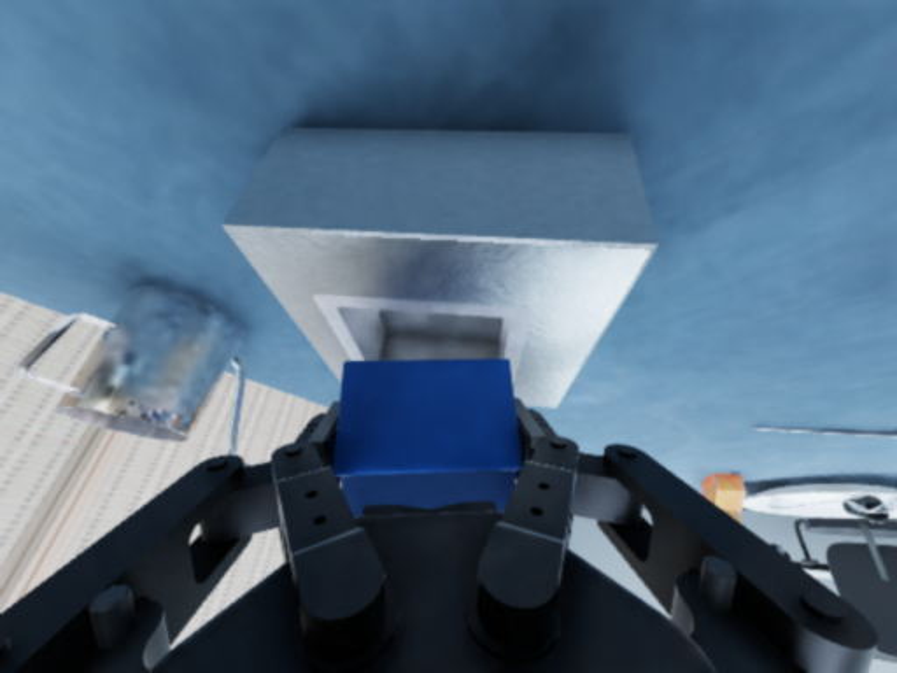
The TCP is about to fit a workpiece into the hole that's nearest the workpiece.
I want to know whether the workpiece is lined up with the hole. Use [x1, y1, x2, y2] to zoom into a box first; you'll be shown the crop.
[270, 250, 580, 560]
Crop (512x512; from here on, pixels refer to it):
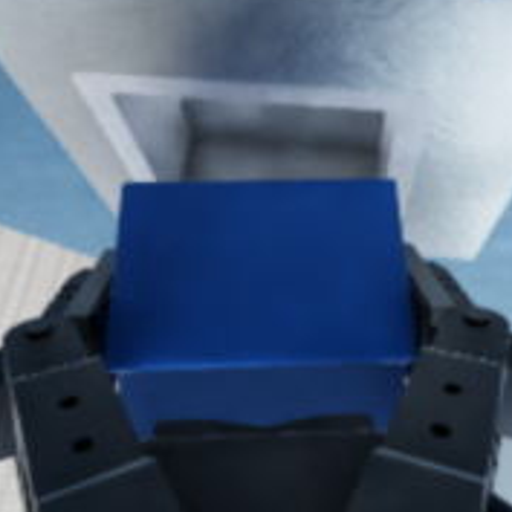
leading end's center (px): (260, 222)
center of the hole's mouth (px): (263, 171)
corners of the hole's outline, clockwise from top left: (108, 92), (398, 111), (376, 228), (172, 211)
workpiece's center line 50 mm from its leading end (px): (263, 423)
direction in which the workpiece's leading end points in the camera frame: [-0.04, -0.90, 0.43]
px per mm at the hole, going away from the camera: 1.7
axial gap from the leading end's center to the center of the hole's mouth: 9 mm
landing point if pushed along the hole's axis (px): (265, 193)
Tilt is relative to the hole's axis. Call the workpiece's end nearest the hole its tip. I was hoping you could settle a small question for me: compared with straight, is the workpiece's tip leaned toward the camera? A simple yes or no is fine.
Yes
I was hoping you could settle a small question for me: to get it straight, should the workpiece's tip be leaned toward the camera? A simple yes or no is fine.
No
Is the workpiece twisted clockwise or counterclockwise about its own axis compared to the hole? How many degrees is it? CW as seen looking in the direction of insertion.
clockwise, 6.0°
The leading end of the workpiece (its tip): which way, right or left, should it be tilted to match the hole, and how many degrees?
Right, 9.2°
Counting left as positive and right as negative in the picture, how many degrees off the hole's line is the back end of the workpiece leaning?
-9.2°
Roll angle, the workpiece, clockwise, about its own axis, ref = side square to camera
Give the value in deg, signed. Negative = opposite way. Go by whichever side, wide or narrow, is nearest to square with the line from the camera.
0.3
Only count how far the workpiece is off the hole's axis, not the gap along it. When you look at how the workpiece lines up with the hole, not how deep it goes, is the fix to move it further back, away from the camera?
No
